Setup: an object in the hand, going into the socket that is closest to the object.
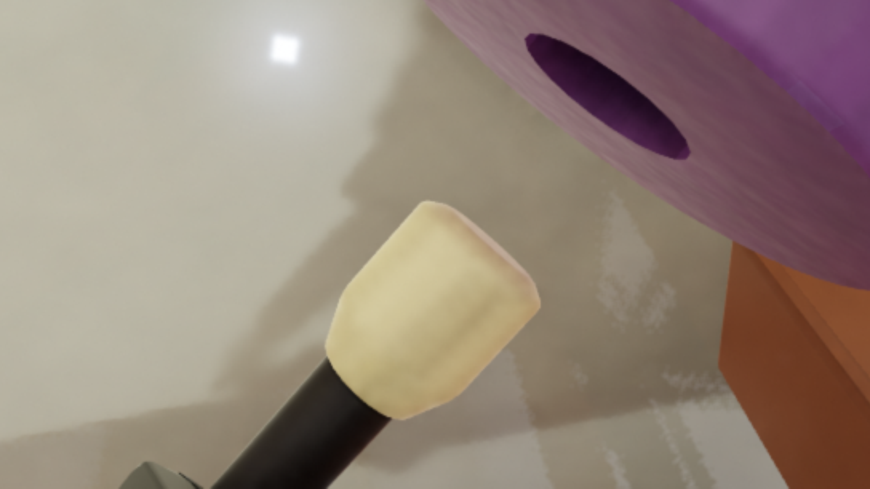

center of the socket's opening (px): x=604, y=97
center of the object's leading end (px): x=491, y=242
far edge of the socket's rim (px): x=591, y=114
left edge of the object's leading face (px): x=432, y=189
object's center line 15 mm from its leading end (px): x=370, y=375
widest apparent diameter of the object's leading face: 158 px
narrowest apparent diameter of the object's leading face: 11 px
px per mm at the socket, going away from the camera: 3.0
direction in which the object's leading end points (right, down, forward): [0.65, -0.75, -0.12]
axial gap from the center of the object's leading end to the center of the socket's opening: 14.6 mm
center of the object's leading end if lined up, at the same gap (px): x=488, y=239
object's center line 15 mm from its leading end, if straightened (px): x=375, y=383
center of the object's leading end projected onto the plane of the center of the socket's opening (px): x=607, y=99
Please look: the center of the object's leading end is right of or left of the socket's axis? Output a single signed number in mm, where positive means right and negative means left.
0.3
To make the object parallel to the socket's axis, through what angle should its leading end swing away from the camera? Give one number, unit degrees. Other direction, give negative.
3
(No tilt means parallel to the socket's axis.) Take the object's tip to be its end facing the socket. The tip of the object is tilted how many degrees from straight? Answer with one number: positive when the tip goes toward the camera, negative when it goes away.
+3°
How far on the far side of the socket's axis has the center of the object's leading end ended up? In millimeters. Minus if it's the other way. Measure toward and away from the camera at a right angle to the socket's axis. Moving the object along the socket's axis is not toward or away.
-0.1
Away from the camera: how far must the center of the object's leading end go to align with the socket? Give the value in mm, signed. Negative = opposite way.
0.1
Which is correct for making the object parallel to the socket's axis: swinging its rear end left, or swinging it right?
right
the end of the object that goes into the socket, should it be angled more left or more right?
left
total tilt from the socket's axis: 5°
